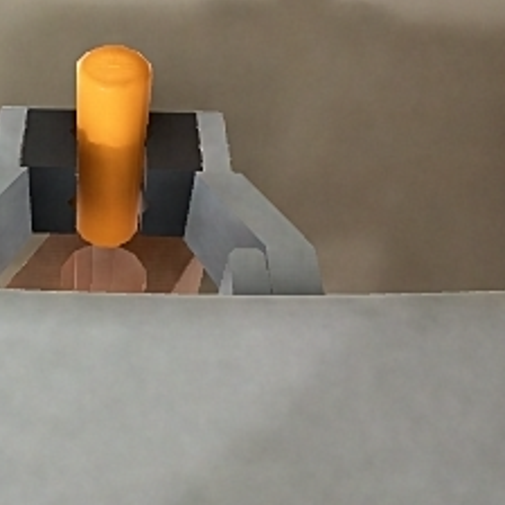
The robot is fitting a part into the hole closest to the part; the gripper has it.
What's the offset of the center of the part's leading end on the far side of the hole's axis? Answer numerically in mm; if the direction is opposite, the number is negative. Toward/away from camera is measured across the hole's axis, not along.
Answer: 8.6
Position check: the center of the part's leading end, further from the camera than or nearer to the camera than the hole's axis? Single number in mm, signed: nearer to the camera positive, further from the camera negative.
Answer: -8.6
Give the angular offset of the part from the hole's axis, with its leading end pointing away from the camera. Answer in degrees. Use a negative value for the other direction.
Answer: 1
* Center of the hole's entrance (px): (103, 277)
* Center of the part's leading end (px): (106, 226)
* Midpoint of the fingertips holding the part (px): (110, 129)
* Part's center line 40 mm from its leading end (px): (113, 78)
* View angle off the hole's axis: 35°
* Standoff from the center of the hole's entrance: 6.3 mm
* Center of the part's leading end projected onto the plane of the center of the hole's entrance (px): (105, 245)
